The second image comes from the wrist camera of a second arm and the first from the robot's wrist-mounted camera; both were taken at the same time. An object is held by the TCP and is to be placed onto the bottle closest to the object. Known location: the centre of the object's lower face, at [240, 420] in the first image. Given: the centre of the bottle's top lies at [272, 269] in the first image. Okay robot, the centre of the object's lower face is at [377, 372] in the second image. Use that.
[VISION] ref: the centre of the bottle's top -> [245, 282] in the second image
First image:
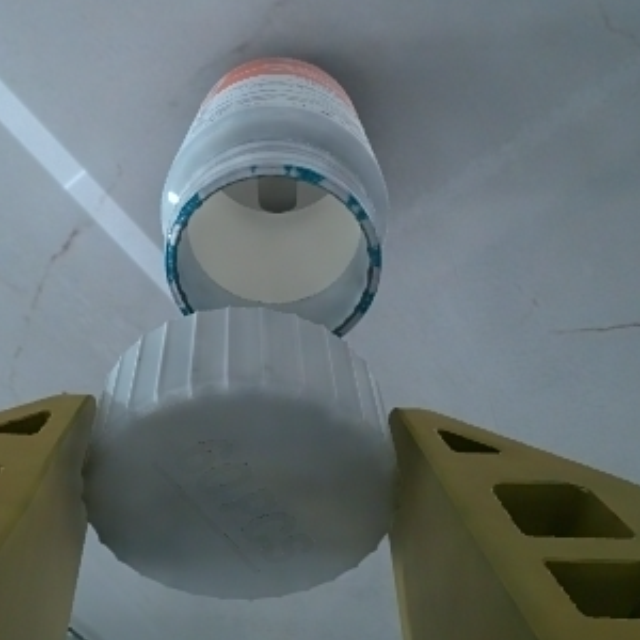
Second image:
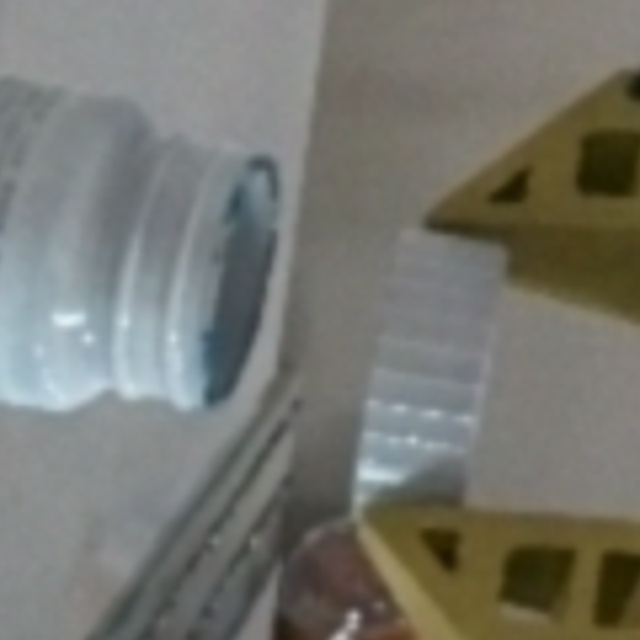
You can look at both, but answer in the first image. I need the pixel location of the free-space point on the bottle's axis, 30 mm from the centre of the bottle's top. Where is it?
[268, 381]
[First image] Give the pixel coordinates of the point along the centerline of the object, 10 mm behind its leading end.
[240, 474]
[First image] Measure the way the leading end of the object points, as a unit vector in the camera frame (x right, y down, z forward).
[0.01, -0.49, 0.87]
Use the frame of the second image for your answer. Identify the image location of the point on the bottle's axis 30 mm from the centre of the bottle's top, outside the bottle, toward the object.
[462, 324]
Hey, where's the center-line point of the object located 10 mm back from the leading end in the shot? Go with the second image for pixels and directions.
[447, 383]
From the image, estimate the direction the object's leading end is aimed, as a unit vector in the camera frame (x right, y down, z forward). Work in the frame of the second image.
[-0.97, -0.17, -0.16]
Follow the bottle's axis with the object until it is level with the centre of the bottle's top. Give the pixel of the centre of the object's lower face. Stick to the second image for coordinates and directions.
[252, 347]
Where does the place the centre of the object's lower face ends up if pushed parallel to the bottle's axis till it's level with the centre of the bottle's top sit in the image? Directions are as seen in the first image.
[247, 351]
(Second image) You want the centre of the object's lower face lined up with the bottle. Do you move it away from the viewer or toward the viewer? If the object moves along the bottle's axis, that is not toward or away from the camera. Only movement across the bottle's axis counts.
Toward
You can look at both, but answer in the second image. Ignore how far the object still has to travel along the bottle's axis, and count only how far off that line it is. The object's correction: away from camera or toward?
Toward the camera.
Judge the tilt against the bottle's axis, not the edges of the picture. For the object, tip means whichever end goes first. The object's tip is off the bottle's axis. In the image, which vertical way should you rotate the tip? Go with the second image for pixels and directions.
Up
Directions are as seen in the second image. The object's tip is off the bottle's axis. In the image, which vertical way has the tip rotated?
Down
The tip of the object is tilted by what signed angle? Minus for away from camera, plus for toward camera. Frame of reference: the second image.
+6°
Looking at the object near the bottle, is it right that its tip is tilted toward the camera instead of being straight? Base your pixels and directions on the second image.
Yes
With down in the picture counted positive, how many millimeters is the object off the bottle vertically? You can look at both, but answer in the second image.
8.8 mm
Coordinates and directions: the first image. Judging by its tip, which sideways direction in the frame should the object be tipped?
Right
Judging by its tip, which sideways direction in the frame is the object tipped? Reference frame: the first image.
Left
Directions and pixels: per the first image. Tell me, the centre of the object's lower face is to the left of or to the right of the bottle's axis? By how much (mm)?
Left, 3.3 mm
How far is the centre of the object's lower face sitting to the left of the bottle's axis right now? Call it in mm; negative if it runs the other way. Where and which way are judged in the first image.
+3.3
